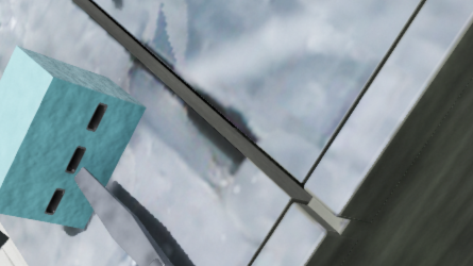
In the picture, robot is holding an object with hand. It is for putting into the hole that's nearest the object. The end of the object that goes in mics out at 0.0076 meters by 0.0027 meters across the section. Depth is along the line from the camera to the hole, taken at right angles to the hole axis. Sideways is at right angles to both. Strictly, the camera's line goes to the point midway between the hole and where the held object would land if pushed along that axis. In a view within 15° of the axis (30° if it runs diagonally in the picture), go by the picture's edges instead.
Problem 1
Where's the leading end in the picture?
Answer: [78, 172]

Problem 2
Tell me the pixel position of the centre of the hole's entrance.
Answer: [75, 160]

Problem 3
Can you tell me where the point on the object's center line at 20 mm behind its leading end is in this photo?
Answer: [108, 208]

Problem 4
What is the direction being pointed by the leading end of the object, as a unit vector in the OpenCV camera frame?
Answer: [-0.48, -0.51, 0.71]

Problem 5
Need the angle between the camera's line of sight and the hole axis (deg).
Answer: 42

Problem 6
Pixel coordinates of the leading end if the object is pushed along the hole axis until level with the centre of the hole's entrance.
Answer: [74, 168]

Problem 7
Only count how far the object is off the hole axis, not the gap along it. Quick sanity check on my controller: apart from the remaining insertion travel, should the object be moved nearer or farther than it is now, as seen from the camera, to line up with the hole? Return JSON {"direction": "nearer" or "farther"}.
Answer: {"direction": "nearer"}

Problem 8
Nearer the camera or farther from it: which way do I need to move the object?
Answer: Nearer the camera.

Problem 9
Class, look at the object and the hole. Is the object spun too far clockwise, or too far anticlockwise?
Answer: clockwise

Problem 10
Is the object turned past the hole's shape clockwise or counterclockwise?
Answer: clockwise
